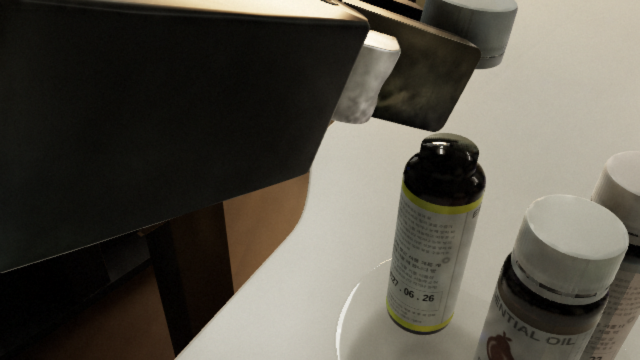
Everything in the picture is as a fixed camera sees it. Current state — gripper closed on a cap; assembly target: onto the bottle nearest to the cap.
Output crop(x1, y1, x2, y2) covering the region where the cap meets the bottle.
crop(320, 0, 590, 270)
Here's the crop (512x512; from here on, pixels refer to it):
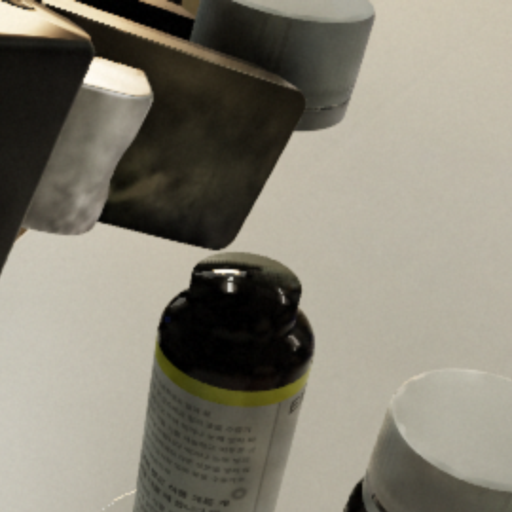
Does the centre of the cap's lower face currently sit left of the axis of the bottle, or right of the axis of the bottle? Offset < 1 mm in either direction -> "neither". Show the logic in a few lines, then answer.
Lower end at (261, 97), bottle at (246, 281)
Gap along the axis ≈ 28.7 mm
Pushed straight on, it lands at (228, 279)
Its miss has a component of 17.4 px left
Scale that way ≈ 6.96 px/mm
Offset = 17.4 / 6.96 = 2.5 mm
Answer: Left
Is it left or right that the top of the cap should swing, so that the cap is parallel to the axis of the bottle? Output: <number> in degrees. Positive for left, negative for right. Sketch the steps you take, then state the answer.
Lower end at (261, 97)
10 mm back along its center line: (282, 21)
If it were straight, that would be at (275, 22)
The difference has a component of 7.1 px right
At about 8.2 px/mm, that's 7.1 / 8.2 = 0.9 mm
Its top leans asin(0.9 / 10) = 5° that way, so its lower end points left
Answer: 5
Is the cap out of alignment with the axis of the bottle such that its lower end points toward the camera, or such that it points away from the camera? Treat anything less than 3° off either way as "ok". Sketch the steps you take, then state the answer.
If it were straight, the cap would be seen about 66° from end-on
It's seen about 70° from end-on
Its top leans 70 - 66 = 4° away from the camera, so its lower end points toward the camera
Answer: Toward
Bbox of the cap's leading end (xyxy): [180, 65, 344, 132]
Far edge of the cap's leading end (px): (266, 70)
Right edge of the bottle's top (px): (302, 291)
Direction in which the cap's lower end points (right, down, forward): [-0.12, 0.81, 0.57]
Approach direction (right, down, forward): [-0.02, 0.79, 0.61]
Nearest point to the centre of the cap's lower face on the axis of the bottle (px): (281, 99)
